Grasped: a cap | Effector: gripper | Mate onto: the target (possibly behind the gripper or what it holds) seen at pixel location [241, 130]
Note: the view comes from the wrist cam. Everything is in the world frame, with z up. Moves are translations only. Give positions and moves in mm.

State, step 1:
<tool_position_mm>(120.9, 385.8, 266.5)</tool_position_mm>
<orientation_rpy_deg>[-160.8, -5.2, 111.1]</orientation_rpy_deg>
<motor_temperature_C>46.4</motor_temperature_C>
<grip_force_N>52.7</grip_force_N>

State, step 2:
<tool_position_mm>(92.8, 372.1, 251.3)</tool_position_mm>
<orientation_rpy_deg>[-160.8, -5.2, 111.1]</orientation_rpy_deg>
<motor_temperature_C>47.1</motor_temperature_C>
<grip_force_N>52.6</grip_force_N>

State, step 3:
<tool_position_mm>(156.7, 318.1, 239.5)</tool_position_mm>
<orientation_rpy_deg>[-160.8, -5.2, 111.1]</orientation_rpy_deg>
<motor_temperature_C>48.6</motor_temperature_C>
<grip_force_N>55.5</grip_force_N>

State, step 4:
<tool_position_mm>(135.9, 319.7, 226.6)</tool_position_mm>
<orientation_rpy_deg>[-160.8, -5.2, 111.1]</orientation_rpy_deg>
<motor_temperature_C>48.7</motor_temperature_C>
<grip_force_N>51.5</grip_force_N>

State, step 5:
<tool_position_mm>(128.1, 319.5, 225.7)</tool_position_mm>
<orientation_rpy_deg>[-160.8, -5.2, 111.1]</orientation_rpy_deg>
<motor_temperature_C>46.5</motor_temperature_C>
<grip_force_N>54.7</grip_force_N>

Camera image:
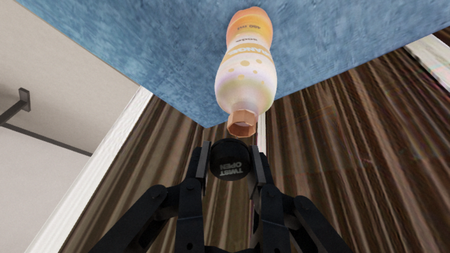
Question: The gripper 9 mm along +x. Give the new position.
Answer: (137.1, 319.5, 225.7)

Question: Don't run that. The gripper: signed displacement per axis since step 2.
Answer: (35.3, -52.6, -25.6)
